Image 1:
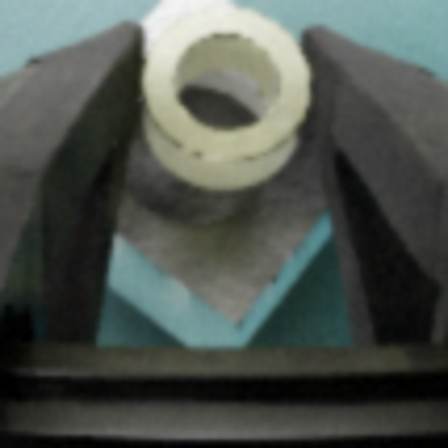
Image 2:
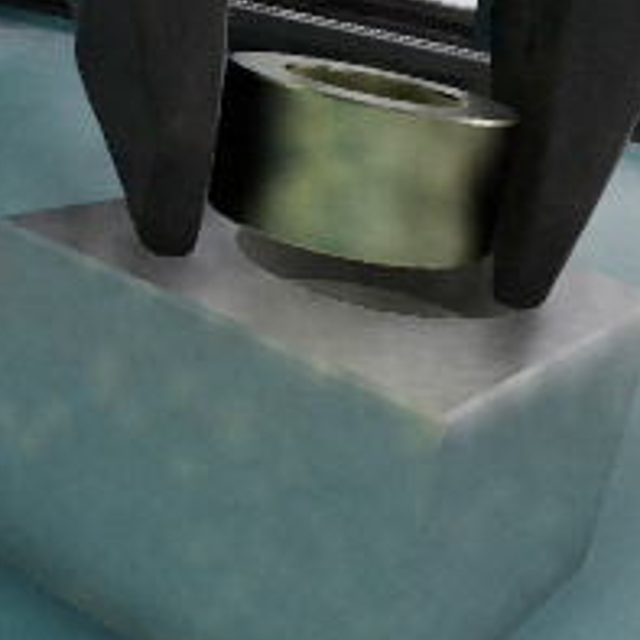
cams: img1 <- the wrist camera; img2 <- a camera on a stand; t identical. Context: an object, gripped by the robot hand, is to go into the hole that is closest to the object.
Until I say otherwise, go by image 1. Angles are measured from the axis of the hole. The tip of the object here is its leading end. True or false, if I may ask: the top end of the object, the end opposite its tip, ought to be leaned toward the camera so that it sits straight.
False
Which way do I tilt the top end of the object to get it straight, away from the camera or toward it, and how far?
Away from the camera, 2 degrees
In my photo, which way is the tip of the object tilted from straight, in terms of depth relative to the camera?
Away from the camera
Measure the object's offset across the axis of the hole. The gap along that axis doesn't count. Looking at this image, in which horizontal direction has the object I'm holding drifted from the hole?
To the right.
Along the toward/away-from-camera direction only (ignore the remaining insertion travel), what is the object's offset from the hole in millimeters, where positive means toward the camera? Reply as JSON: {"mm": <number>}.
{"mm": -3.5}
